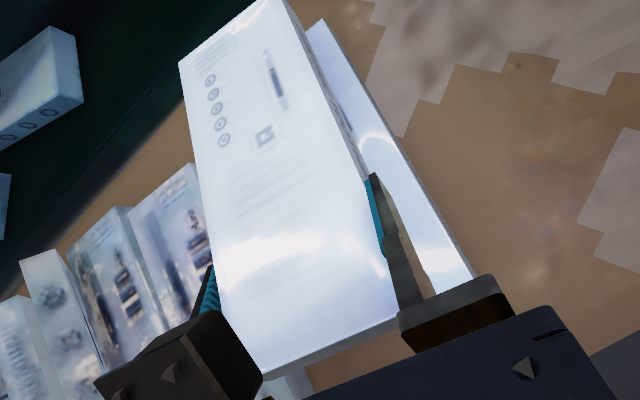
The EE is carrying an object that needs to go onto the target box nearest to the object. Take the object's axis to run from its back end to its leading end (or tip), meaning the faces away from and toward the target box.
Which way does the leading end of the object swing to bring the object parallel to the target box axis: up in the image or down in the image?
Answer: Up

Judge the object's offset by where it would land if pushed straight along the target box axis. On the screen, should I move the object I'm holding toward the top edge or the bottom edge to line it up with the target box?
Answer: top

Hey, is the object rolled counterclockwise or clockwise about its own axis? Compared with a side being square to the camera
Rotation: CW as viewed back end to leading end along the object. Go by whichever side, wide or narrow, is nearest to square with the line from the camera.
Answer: Clockwise

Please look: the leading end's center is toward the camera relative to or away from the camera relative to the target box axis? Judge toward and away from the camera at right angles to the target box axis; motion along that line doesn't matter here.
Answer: Away

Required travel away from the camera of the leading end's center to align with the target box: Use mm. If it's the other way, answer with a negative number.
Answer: -13

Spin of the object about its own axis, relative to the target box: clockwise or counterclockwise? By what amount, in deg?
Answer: Clockwise, 1 degree

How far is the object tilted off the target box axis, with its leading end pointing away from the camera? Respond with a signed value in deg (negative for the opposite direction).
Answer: -9

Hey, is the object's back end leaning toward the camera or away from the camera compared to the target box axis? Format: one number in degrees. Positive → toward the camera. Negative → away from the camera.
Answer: -9

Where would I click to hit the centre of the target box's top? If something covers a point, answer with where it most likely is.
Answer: (339, 172)

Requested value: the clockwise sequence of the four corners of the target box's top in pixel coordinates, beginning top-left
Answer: (236, 87), (322, 16), (480, 289), (357, 343)

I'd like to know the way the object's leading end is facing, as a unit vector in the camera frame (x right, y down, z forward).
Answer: [0.46, 0.32, 0.83]

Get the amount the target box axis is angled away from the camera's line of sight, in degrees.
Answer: 23 degrees

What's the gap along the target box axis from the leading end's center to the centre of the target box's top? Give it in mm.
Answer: 51 mm

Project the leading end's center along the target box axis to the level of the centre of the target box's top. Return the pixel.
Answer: (321, 175)

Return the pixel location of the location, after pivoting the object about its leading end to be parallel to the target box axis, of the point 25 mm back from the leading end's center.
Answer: (265, 160)

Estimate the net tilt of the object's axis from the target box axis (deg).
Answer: 17 degrees
